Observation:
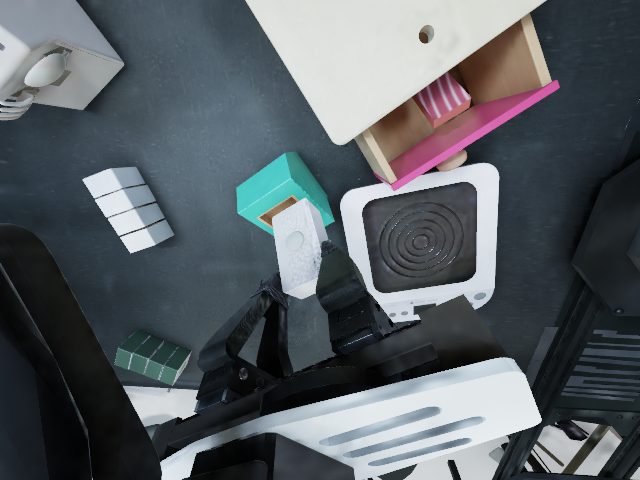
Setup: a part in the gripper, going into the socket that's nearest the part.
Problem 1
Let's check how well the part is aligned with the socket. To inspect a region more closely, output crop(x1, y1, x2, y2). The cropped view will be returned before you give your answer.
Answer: crop(210, 140, 400, 330)
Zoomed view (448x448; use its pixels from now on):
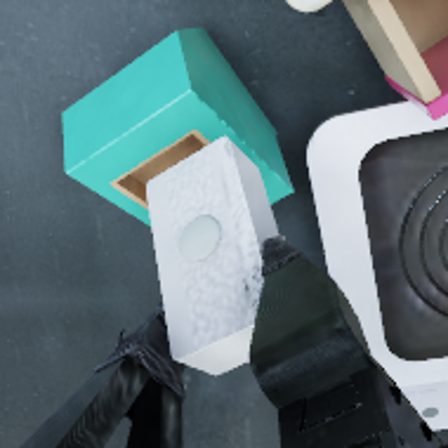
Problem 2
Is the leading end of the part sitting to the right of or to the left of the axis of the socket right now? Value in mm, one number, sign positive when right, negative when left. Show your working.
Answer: Leading end at [202, 173], socket at [171, 173]
Gap along the axis ≈ 10.6 mm
Pushed straight in, it lands at [197, 152]
Its miss has a component of 29.4 px right
Scale that way ≈ 2.63 px/mm
Offset = 29.4 / 2.63 = 11.2 mm
Answer: 11.2
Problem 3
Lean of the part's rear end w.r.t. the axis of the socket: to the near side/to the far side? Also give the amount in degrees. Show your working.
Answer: Leading end at [202, 173]
50 mm back along its center line: [228, 290]
If it were straight, that would be at [228, 289]
The difference has a component of 0.9 px to the far side
At about 1.55 px/mm, that's 0.9 / 1.55 = 0.6 mm
Its rear end leans asin(0.6 / 50) = 1° that way, so its leading end points to the near side
Answer: far side, 1°
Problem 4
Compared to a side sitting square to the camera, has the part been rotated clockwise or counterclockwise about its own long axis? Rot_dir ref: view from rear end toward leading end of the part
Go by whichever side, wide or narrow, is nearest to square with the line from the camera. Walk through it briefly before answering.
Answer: Across its leading end, its midline runs from [163, 195] to [242, 149]
Square to the camera, that would run from [154, 183] to [249, 163]
So it's rolled about 26° counterclockwise
Answer: counterclockwise
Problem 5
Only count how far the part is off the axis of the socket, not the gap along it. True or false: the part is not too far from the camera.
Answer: True
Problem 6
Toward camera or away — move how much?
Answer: 8.6 mm away from the camera.
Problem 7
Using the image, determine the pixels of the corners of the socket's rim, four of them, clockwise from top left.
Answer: [115, 182], [192, 133], [226, 163], [153, 207]
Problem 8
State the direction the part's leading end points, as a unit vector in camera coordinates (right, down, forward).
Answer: [-0.22, -0.81, 0.55]
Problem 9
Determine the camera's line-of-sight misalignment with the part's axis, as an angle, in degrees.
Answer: 49°
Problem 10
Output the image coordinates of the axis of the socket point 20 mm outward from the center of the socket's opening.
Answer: [179, 213]
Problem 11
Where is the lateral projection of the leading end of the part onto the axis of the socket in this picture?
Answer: [175, 194]
